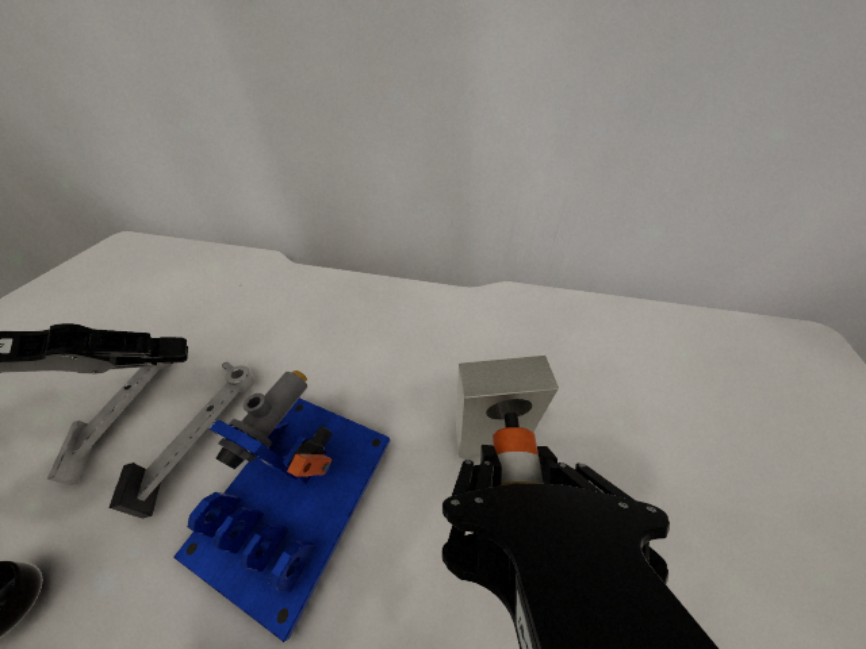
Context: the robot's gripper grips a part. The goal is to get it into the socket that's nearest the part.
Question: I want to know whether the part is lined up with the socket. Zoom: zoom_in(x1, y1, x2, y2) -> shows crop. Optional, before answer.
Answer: zoom_in(440, 370, 580, 510)
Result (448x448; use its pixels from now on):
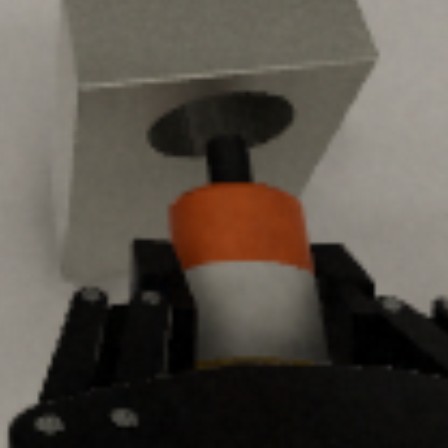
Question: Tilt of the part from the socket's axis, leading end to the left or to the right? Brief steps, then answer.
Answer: Leading end at (226, 142)
30 mm back along its center line: (244, 292)
If it were straight, that would be at (266, 291)
The difference has a component of 21.2 px to the left
At about 5.24 px/mm, that's 21.2 / 5.24 = 4.0 mm
Its rear end leans asin(4.0 / 30) = 8° that way, so its leading end points to the right
Answer: Right
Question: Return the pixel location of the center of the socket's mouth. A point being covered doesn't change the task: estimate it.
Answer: (220, 127)
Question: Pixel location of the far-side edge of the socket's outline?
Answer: (228, 154)
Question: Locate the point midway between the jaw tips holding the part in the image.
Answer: (233, 277)
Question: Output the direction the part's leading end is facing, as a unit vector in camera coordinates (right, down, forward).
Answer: [0.05, -0.77, 0.64]
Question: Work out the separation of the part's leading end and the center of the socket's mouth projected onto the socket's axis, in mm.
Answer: 4.6
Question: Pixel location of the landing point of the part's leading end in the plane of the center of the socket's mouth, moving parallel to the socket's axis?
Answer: (220, 121)
